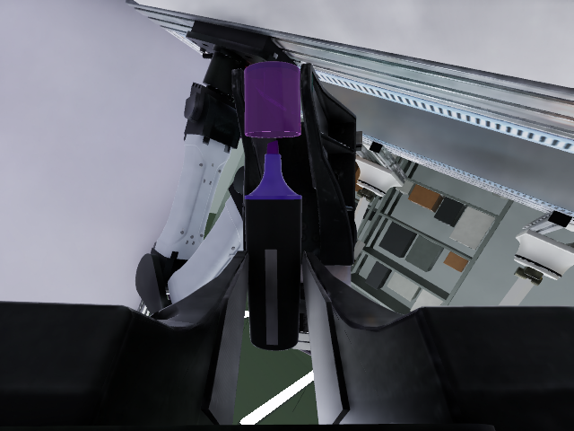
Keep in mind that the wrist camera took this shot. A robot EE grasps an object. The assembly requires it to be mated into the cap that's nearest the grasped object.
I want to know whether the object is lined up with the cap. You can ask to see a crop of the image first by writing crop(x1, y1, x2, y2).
crop(210, 110, 310, 210)
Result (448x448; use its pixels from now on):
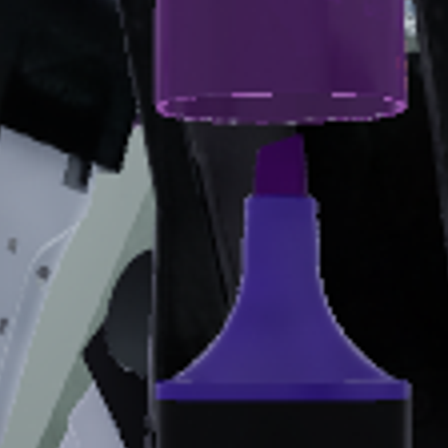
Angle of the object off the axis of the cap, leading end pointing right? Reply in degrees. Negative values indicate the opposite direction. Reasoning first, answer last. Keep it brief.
Leading end at [281, 135]
20 mm back along its center line: [282, 325]
If it were straight, that would be at [282, 325]
The difference has a component of 0.1 px left
At about 9.3 px/mm, that's 0.1 / 9.3 = 0.0 mm
Its tail end leans asin(0.0 / 20) = 0° that way
=> 0
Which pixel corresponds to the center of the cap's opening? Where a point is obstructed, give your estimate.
[281, 108]
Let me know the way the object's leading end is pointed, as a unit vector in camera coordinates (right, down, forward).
[0.00, -1.00, -0.09]
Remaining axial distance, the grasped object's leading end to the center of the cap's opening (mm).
3.0 mm
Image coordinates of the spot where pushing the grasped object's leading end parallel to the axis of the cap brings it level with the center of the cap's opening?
[281, 106]
